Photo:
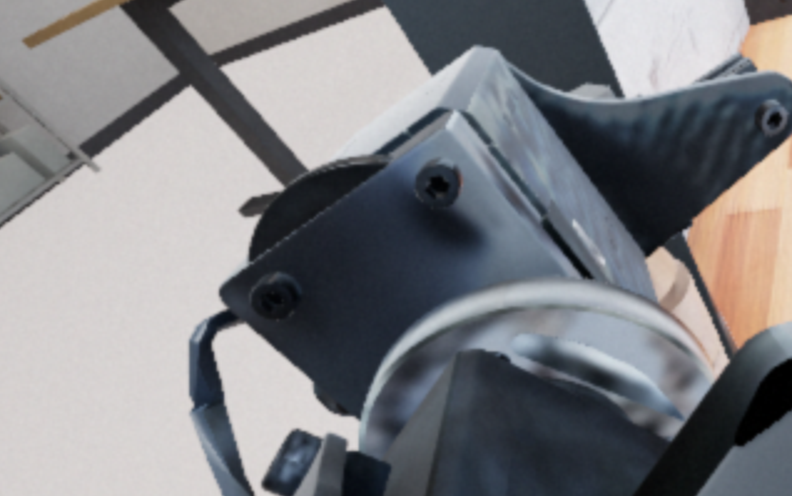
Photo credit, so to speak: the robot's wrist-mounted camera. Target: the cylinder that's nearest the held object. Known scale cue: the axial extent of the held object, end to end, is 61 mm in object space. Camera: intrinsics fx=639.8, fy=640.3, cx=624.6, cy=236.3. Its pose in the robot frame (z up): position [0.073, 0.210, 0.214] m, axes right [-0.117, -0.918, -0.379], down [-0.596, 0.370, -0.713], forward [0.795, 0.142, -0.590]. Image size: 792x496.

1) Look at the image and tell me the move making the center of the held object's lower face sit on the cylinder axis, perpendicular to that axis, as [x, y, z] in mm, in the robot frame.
[0.2, -0.1, 0.0]
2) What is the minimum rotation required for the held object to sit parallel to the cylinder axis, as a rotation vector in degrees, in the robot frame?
[7, 0, 0]
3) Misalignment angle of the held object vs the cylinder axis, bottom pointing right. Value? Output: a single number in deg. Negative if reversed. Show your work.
Bottom at [640, 282]
10 mm back along its center line: [624, 261]
If it were straight, that would be at [628, 259]
The difference has a component of 4.3 px left
At about 3.44 px/mm, that's 4.3 / 3.44 = 1.2 mm
Its upper end leans asin(1.2 / 10) = 7° that way, so its bottom points right
Answer: 7
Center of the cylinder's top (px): [645, 289]
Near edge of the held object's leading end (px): [653, 306]
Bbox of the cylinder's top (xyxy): [601, 255, 690, 326]
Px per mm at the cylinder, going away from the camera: 2.2
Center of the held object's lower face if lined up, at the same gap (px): [641, 282]
